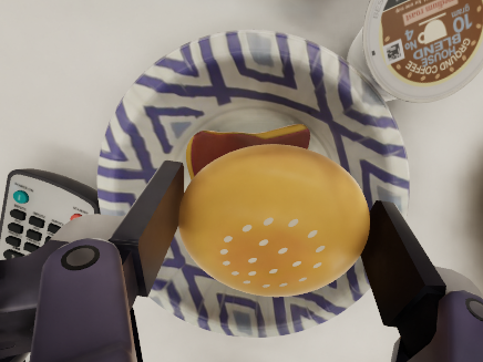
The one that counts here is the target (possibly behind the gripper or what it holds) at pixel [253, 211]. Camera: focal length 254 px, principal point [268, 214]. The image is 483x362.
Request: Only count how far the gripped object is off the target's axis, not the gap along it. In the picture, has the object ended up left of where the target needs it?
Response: No
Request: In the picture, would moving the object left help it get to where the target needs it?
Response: Yes
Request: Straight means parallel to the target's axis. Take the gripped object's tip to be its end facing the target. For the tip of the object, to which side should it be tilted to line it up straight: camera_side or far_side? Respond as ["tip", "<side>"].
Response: ["tip", "far_side"]
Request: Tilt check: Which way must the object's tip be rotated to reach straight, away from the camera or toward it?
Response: The tip must be rotated 25° away from the camera.
